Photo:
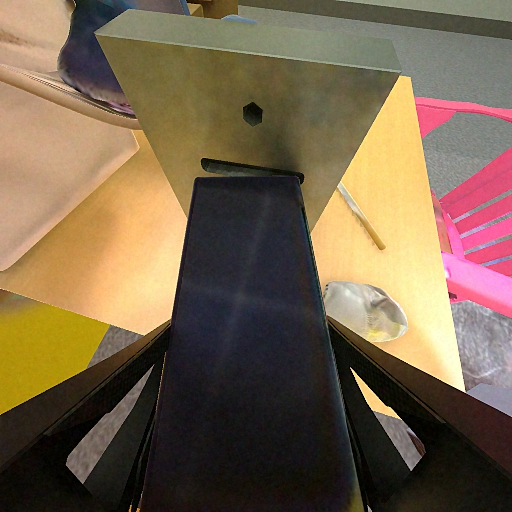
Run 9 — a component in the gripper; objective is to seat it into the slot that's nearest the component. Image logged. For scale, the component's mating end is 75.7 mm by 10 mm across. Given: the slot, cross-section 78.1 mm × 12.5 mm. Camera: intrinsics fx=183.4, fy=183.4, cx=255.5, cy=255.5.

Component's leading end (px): (246, 179)
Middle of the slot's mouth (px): (251, 172)
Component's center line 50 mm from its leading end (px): (248, 237)
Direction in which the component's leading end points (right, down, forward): [-0.04, -0.89, 0.45]
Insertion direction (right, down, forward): [0.17, -0.89, 0.42]
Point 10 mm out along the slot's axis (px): (249, 182)
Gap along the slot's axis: 7 mm
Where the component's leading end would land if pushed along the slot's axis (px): (248, 172)
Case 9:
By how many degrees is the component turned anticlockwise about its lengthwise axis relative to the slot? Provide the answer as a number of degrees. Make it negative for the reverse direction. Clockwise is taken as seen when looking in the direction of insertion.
+1
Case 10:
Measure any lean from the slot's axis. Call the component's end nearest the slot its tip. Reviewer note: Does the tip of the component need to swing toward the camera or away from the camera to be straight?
The tip needs to swing 4° toward the camera.
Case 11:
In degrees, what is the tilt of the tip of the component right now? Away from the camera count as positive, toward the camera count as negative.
+4°
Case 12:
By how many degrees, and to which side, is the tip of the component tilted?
11° to the left
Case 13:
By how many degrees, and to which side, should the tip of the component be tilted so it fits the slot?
11° to the right
